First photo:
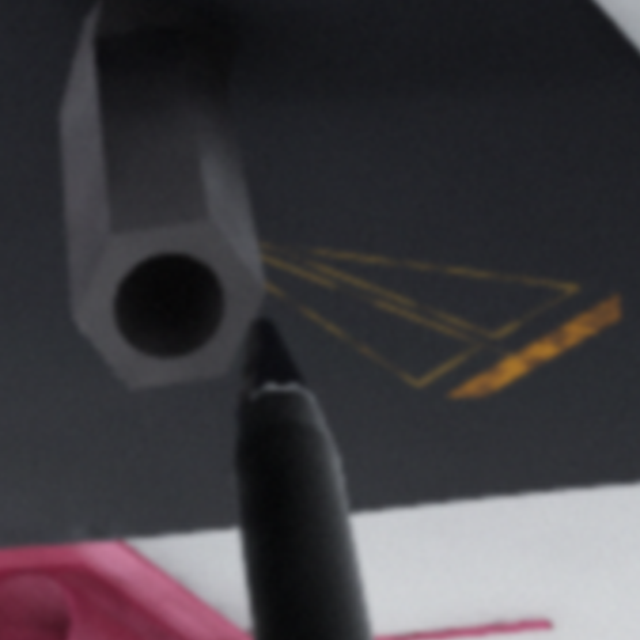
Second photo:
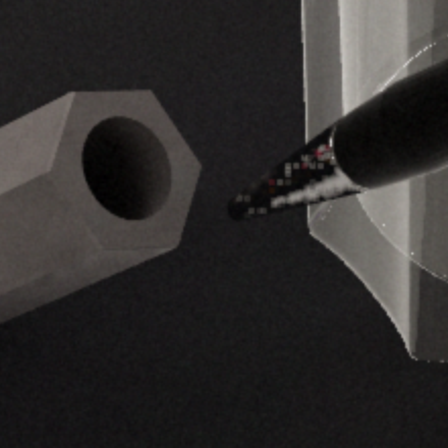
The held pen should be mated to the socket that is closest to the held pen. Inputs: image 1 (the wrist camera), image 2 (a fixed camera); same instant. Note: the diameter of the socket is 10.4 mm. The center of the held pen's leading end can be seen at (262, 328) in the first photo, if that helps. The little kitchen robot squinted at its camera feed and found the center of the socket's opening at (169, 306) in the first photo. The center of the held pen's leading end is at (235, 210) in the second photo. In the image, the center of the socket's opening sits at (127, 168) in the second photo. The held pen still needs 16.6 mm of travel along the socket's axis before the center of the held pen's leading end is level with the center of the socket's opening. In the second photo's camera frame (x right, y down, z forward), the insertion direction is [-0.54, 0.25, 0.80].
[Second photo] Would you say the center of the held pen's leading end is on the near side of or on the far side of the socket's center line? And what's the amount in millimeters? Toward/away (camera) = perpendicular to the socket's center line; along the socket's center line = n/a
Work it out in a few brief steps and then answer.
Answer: The second photo: leading end at (235, 210), socket at (127, 168)
The first photo: leading end at (262, 328), socket at (169, 306)
Let g be the gap along the axis, d the offset away from the second photo's camera, and s the offset downward in the second photo
s ≈ 7.9 mm
In the second photo it looks 7.4 mm out along the axis: 0.61 g + 0.79 d - 0.01 s = 7.4
In the first photo it looks 3.2 mm out along the axis: 0.39 g - 0.63 d - 0.67 s = 3.2
Solving: g = 16.5 mm, d = -3.3 mm
Answer: Near side, 3.3 mm
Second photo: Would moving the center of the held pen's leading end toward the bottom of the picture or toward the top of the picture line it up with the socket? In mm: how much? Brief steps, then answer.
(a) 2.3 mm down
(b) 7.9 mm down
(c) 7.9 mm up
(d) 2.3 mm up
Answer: Leading end at (235, 210), socket at (127, 168)
Gap along the axis ≈ 16.6 mm
Pushed straight in, it lands at (135, 254)
Its miss has a component of 81.6 px toward the bottom of the picture
Scale that way ≈ 10.35 px/mm
Offset = 81.6 / 10.35 = 7.9 mm
Answer: c
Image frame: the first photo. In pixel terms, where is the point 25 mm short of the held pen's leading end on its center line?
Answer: (282, 453)
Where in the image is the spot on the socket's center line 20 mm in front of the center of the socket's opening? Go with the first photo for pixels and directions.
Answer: (180, 394)
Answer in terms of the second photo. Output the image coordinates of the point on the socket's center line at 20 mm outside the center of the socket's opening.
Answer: (246, 112)
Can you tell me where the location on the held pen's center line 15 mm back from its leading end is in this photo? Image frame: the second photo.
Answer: (330, 166)
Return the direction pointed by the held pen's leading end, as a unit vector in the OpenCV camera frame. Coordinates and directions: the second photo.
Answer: [-0.54, 0.26, 0.80]
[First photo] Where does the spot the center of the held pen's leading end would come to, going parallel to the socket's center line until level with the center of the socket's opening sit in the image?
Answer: (248, 258)
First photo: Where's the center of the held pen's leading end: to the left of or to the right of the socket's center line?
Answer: Right
